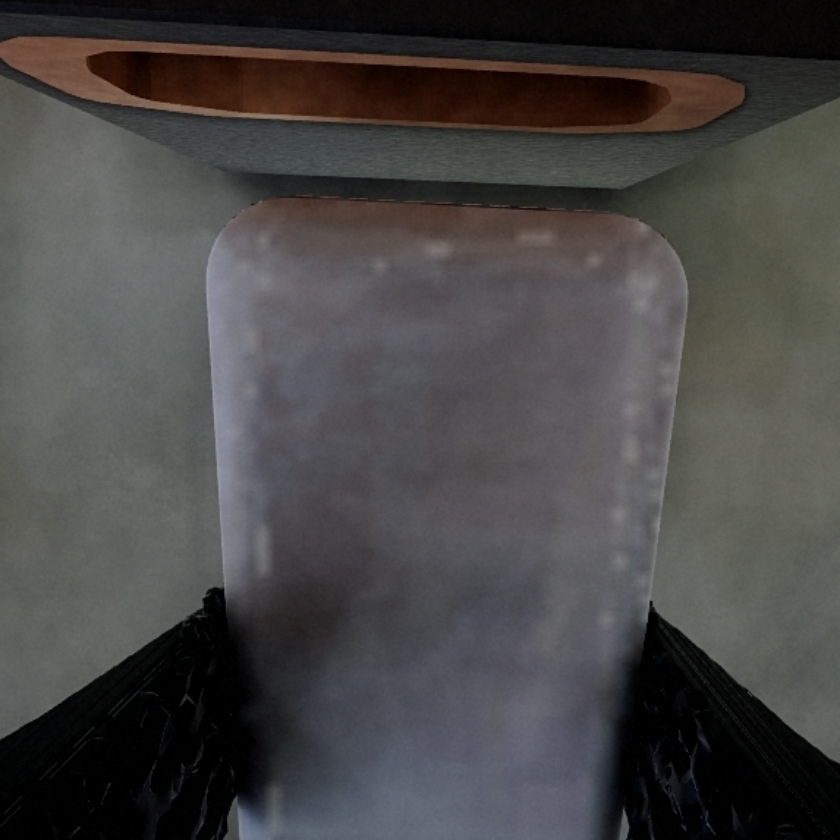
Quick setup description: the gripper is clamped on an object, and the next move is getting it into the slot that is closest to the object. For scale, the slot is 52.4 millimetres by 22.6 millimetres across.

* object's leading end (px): [453, 203]
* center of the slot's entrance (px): [391, 97]
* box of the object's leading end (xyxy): [250, 192, 655, 213]
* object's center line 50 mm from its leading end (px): [439, 621]
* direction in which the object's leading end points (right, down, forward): [0.05, -0.96, -0.28]
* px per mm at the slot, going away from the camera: 2.4
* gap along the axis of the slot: 9.2 mm
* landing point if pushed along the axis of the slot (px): [456, 109]
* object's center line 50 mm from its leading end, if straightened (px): [443, 639]

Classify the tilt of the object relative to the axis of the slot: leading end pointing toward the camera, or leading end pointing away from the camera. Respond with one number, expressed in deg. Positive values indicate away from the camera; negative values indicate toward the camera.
-5

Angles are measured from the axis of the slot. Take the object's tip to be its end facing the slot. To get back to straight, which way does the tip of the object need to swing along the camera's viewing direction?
Away from the camera

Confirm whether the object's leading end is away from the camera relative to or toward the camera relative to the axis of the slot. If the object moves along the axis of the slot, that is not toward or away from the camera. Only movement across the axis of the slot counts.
away

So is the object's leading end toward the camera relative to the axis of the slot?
no

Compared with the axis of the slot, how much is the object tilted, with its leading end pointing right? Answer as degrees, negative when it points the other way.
1

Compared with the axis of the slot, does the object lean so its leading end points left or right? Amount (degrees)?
right, 1°

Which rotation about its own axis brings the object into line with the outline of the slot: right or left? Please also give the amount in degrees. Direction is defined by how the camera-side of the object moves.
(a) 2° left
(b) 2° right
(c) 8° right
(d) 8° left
b

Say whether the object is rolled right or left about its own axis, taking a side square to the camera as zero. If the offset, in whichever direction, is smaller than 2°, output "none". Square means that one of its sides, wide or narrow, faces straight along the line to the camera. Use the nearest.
none
